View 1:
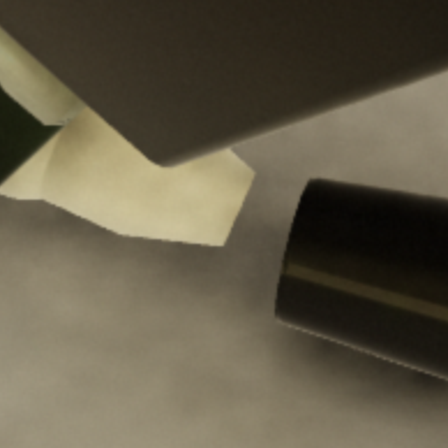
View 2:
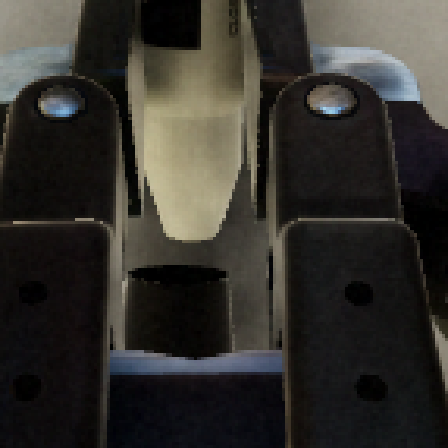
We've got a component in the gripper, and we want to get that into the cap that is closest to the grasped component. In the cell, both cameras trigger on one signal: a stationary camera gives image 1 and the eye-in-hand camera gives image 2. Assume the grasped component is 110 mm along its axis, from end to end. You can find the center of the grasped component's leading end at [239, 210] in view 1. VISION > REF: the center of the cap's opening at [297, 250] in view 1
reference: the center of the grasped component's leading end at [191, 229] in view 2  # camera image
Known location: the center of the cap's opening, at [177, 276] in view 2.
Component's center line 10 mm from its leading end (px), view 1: [148, 168]
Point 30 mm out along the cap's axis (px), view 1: [16, 180]
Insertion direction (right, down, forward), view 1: [0.96, 0.25, -0.13]
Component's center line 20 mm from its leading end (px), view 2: [192, 94]
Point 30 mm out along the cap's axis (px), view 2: [180, 67]
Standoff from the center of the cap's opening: 6.8 mm
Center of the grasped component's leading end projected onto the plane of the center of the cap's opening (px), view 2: [190, 278]
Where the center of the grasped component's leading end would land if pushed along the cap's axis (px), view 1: [304, 226]
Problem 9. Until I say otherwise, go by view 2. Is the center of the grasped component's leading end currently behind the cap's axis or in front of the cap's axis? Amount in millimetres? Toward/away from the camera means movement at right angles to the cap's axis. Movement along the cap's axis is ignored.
1.6 mm in front
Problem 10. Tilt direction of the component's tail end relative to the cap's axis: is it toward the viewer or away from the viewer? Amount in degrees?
14.1° toward
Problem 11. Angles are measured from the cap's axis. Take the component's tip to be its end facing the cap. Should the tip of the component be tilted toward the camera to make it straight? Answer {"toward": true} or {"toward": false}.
{"toward": true}
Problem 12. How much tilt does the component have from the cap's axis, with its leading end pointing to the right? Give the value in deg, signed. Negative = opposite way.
+0.3
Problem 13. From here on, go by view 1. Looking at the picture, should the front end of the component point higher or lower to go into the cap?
higher
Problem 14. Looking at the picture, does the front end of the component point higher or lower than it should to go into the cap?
lower
